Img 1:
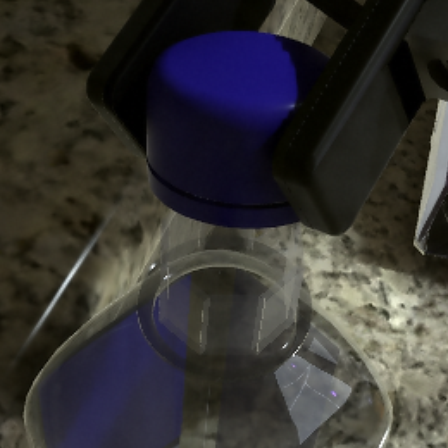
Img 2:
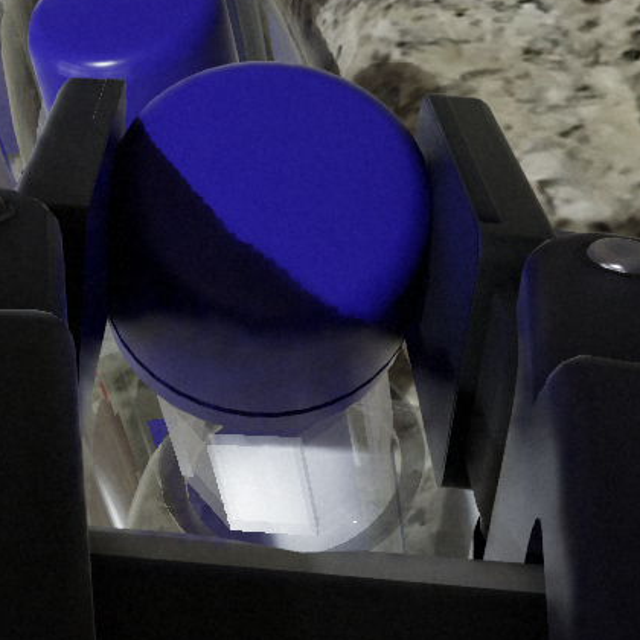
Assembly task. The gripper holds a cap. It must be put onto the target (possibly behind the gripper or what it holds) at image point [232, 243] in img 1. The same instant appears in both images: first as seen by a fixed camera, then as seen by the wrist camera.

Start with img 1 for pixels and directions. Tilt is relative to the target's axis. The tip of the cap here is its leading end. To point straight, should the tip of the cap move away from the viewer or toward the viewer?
away
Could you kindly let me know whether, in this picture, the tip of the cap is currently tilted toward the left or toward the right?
The tip is tilted toward the right.
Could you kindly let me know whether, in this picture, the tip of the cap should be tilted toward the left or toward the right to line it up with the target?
The tip should be tilted toward the left.
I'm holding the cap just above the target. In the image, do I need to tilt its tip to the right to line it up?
No
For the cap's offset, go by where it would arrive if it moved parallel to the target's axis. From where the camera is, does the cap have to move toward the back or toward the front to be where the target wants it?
front
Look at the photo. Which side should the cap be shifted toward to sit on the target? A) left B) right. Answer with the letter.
A
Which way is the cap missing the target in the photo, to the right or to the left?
It's missing it to the right.
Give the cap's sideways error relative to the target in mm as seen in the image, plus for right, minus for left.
+0.8 mm
